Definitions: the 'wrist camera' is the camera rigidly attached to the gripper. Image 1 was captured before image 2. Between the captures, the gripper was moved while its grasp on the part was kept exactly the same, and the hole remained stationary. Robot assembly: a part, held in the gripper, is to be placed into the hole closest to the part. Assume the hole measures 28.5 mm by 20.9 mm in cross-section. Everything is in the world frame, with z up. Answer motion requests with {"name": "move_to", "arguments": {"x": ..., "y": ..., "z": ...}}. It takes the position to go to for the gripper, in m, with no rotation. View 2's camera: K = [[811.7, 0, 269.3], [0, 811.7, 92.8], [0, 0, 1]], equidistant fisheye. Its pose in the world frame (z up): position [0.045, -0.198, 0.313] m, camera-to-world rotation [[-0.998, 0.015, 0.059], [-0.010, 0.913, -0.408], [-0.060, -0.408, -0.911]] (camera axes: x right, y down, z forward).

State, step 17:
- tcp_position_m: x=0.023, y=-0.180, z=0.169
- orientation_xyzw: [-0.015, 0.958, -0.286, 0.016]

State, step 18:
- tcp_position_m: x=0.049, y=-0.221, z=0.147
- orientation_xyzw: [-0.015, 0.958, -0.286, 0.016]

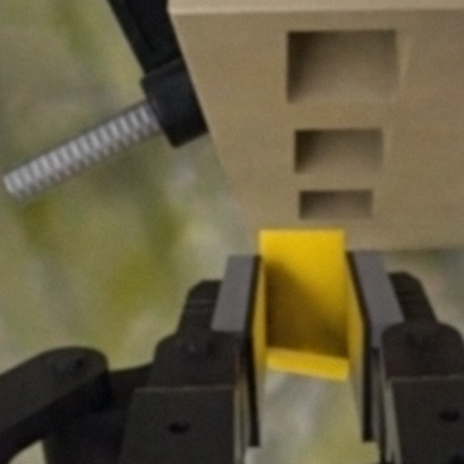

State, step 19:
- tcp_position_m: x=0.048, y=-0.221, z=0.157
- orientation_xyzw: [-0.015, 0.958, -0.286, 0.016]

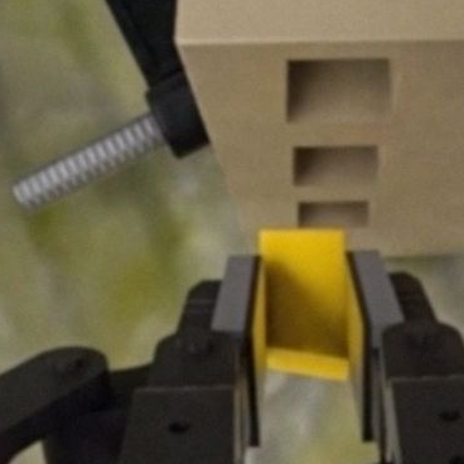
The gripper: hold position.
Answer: {"name": "move_to", "arguments": {"x": 0.048, "y": -0.221, "z": 0.157}}
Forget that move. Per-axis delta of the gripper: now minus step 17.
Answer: x=0.025, y=-0.041, z=-0.012
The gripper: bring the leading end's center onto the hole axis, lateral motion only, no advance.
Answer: {"name": "move_to", "arguments": {"x": 0.040, "y": -0.221, "z": 0.151}}
